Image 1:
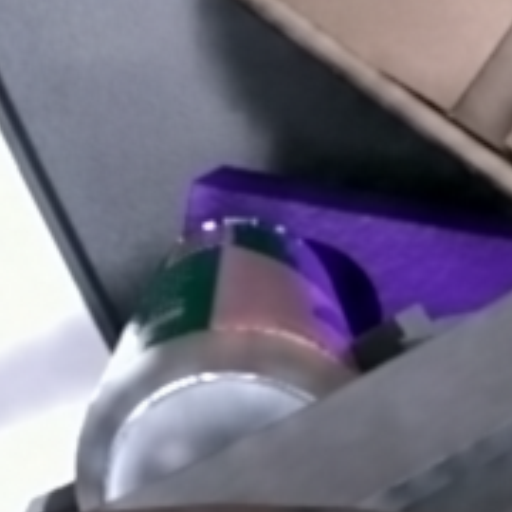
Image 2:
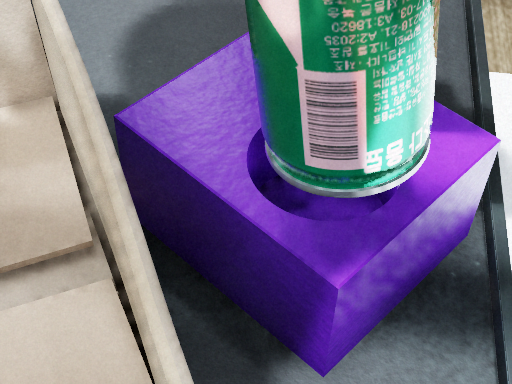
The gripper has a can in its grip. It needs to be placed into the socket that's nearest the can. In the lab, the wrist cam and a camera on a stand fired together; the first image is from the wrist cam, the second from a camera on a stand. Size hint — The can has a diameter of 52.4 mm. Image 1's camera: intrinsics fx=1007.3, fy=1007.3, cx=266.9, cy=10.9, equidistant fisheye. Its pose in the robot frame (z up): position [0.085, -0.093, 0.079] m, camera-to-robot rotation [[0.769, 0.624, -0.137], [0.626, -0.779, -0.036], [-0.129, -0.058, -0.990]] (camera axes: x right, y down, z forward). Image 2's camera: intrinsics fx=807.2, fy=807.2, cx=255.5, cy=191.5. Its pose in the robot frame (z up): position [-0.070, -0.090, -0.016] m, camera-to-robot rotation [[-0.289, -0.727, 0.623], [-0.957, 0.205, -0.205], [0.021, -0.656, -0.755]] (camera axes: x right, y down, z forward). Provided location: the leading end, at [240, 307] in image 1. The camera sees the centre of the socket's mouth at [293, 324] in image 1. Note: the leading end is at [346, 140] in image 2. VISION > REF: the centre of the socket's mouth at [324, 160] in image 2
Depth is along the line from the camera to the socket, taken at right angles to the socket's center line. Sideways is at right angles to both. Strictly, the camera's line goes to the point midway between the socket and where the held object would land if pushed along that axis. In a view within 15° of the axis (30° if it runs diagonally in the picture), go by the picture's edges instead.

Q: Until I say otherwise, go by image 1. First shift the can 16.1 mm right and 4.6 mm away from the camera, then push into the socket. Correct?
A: No. Swing the can's rear end 7 deg left and 4 deg away from the camera, pivoting on its leading end. Then make that move, and guide it straight in.
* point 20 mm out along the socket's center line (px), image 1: [286, 341]
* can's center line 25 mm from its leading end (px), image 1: [239, 328]
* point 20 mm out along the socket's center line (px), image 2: [329, 119]
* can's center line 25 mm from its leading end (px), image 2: [344, 77]
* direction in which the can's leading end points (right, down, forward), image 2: [0.10, 0.71, 0.70]
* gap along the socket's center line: 26.4 mm
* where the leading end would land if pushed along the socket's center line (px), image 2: [338, 195]
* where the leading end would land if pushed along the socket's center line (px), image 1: [253, 287]
